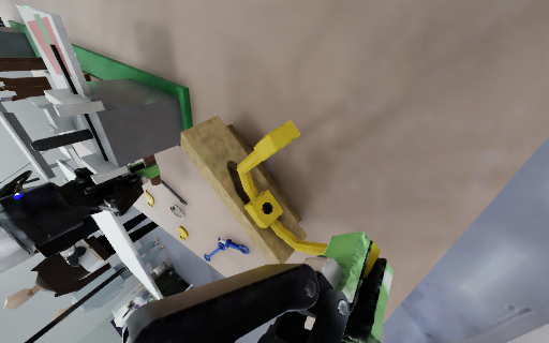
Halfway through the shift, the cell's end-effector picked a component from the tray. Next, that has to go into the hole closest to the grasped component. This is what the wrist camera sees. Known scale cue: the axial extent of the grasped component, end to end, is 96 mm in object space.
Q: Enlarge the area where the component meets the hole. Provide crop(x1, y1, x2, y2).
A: crop(190, 120, 360, 290)
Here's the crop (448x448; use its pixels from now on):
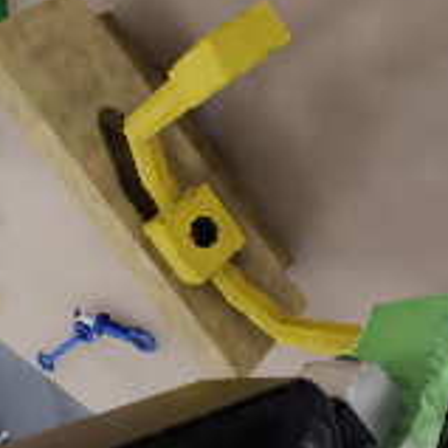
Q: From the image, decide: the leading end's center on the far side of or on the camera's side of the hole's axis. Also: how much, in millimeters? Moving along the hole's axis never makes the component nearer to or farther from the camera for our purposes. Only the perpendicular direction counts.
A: Far side, 1 mm
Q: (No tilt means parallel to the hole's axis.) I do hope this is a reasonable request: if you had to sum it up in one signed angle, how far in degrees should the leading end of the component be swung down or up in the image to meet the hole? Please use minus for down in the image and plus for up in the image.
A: -2°
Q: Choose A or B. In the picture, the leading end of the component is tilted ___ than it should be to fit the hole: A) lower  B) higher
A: B
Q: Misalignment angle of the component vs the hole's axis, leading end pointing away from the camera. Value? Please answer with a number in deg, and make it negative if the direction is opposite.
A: 0
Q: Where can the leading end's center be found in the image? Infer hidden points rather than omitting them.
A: (186,235)
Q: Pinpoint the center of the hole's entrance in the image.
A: (169,198)
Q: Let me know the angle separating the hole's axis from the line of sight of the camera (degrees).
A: 22 degrees
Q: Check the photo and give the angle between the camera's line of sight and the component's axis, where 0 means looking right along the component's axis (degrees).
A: 23 degrees
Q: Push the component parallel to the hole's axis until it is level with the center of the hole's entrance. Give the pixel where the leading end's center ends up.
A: (185,235)
